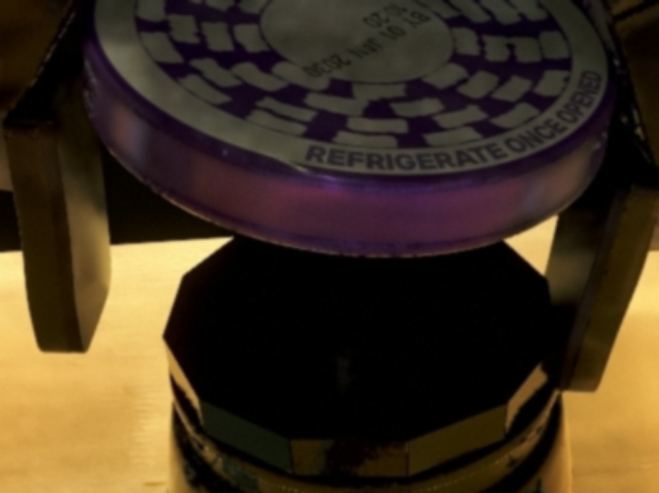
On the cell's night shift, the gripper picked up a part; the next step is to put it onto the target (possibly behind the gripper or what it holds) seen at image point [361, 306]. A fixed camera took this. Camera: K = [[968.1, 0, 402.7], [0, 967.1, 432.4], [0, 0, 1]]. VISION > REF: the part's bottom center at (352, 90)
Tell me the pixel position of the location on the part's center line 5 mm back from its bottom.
(356, 54)

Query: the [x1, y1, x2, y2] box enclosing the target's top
[167, 205, 553, 442]

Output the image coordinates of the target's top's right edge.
(554, 298)

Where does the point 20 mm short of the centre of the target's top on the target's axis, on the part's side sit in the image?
(356, 189)

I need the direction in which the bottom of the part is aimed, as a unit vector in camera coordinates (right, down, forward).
[-0.13, 0.64, 0.76]

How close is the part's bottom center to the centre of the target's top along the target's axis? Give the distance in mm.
33.6 mm

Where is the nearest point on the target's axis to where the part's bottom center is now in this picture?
(351, 95)

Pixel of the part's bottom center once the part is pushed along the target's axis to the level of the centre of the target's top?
(361, 300)

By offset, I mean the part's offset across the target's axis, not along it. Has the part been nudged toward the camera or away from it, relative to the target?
Away from it

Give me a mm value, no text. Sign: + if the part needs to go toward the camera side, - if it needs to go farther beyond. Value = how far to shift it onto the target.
1.6

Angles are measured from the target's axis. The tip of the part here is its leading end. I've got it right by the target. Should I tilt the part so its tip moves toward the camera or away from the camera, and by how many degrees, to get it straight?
Tip toward the camera, 6.3°

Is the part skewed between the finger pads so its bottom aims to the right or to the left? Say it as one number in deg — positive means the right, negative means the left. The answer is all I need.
-0.1

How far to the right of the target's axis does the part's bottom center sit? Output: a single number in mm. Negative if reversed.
0.1
